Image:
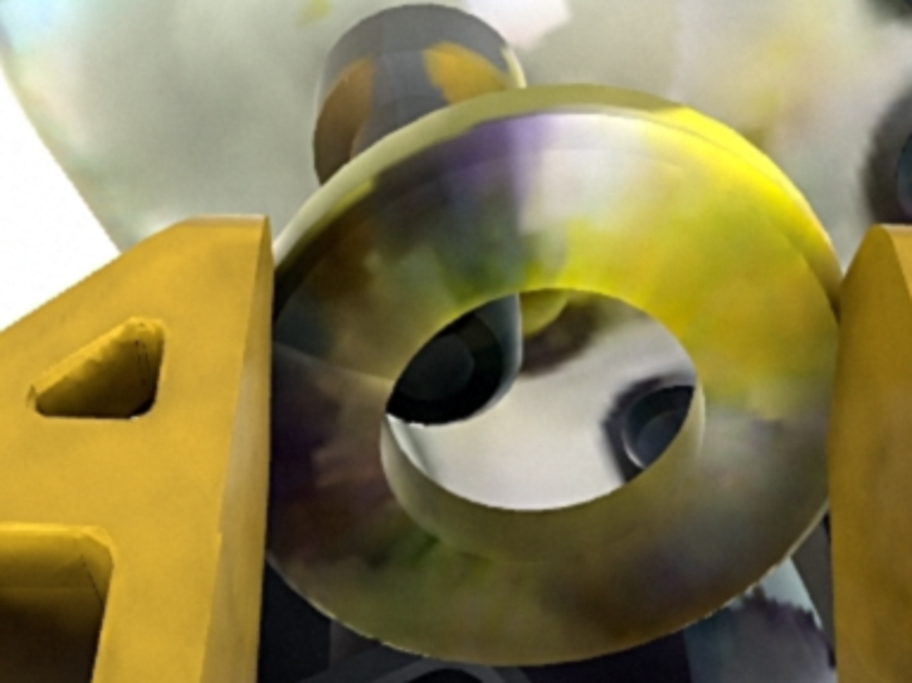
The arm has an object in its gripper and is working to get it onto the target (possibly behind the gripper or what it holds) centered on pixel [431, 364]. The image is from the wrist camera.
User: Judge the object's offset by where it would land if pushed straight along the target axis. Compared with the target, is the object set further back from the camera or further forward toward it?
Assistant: Further forward

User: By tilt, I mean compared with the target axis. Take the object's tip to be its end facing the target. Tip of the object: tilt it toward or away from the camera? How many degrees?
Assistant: Toward, 6°

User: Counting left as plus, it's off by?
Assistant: -5.8 mm

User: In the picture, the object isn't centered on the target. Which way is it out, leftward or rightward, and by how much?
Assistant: Rightward, 5.8 mm
